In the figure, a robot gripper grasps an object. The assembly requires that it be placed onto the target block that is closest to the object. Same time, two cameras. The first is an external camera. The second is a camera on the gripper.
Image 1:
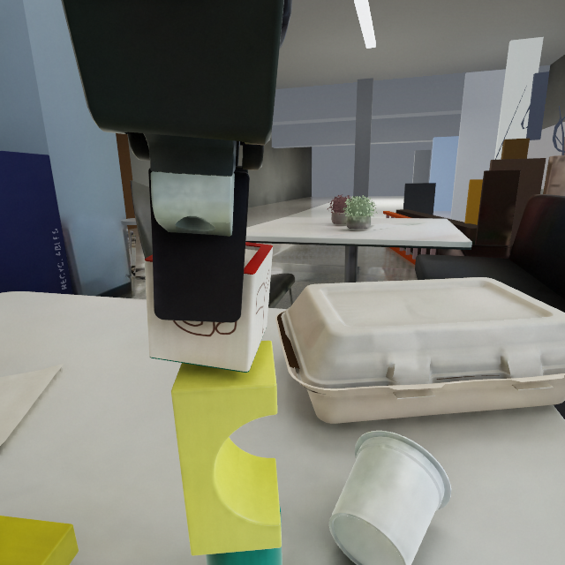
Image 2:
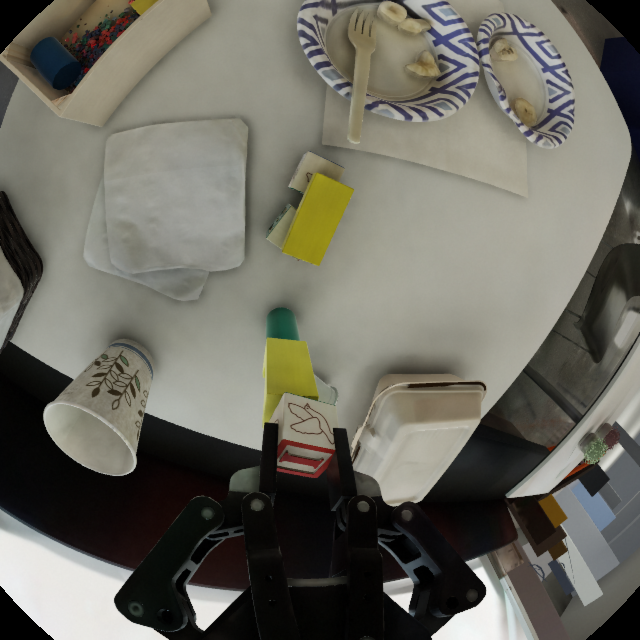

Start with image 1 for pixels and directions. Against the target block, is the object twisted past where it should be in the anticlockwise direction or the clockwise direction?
clockwise
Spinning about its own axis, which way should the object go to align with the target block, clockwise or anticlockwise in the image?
It should go anticlockwise.
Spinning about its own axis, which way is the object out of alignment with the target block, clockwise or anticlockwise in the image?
It's out clockwise.
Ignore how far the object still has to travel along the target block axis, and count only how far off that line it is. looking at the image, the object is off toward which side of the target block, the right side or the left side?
the left side
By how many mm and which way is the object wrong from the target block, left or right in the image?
3.8 mm left
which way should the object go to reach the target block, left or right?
right
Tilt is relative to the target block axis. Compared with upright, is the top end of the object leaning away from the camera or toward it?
toward
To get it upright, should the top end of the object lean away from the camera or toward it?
away
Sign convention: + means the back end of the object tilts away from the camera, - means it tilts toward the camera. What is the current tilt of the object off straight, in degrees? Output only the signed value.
-6
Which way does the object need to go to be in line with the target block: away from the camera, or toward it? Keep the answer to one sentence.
It needs to go toward the camera.
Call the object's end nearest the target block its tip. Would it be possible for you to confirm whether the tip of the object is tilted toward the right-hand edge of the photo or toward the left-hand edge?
It is tilted toward the left-hand edge.
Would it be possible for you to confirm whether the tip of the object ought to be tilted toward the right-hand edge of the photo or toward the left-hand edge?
It ought to be tilted toward the right-hand edge.
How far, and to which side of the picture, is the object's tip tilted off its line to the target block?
5° to the left
